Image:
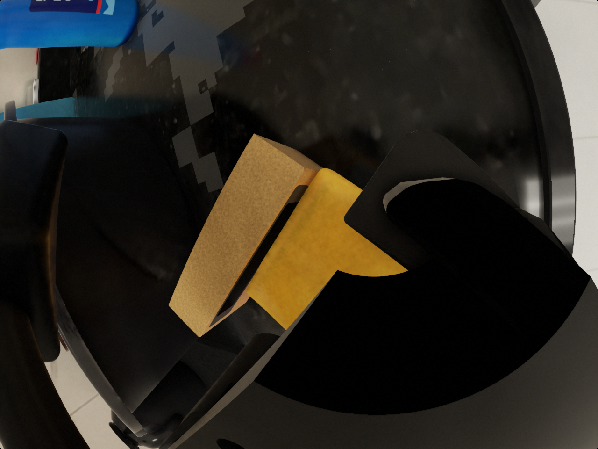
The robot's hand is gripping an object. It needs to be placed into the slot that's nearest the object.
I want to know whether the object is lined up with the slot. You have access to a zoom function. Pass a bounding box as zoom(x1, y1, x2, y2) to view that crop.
zoom(90, 10, 420, 340)
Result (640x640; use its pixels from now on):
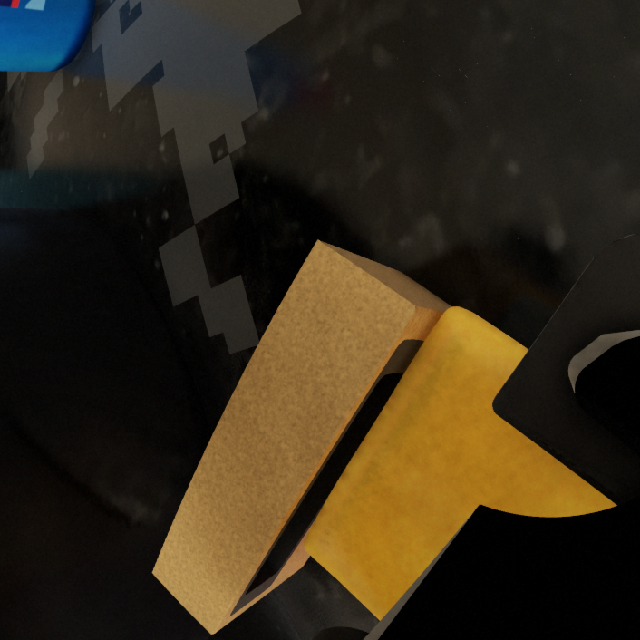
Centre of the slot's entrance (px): (320, 492)
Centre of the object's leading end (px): (381, 432)
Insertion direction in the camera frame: [-0.78, -0.60, 0.19]
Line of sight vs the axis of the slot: 77°
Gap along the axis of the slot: 3.1 mm
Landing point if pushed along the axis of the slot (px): (372, 425)
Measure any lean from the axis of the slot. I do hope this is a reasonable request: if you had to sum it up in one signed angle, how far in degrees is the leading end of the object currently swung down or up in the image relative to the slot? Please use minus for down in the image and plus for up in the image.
+2°
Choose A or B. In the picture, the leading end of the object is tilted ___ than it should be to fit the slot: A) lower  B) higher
B
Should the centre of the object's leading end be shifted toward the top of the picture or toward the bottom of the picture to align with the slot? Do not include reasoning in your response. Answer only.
Down
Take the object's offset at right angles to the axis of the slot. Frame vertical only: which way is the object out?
Toward the top
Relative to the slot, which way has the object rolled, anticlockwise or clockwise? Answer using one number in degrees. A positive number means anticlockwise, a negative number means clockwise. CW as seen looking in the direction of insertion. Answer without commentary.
-1
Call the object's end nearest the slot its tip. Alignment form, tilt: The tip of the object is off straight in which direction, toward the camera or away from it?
The tip is off straight by 10° away from the camera.
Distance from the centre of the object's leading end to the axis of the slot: 23.3 mm
